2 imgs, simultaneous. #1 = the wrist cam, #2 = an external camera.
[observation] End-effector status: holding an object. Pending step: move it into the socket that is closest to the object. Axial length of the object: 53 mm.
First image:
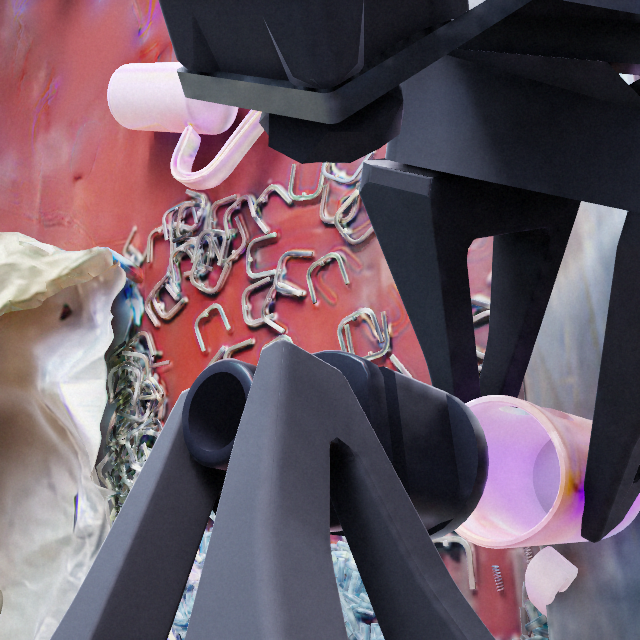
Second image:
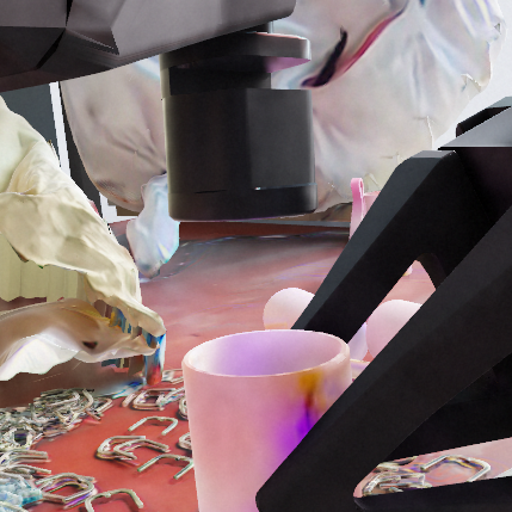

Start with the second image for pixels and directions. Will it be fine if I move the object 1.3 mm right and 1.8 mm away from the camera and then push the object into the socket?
No. That move goes the wrong way. Tilt the object's tail end 3° left and 4° toward the camera, pivoting on its leading end. Shift the object 1.3 mm right and 1.8 mm toward the camera. Then guide it straight in.
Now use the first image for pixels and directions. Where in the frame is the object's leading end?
(421, 463)
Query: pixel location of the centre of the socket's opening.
(492, 469)
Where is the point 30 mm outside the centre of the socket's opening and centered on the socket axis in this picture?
(421, 462)
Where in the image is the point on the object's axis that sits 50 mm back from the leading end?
(230, 414)
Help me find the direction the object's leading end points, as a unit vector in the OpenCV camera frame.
[0.61, 0.27, 0.75]
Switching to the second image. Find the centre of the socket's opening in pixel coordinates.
(263, 351)
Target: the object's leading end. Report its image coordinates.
(242, 216)
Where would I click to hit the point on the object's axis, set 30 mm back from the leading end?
(233, 51)
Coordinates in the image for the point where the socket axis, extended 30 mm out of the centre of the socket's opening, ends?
(247, 192)
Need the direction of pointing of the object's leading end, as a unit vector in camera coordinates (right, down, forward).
[0.07, 0.99, 0.10]
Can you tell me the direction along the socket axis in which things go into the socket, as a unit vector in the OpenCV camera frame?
[0.13, 0.98, 0.15]
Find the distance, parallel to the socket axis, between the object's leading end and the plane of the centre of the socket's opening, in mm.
25.7 mm
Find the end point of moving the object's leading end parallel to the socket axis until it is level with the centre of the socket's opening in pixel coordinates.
(256, 349)
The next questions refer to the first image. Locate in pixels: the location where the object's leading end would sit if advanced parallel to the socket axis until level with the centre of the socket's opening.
(482, 469)
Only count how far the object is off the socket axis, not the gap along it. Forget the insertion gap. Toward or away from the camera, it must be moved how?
Toward the camera
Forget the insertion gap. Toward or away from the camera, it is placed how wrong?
Too far away from the camera
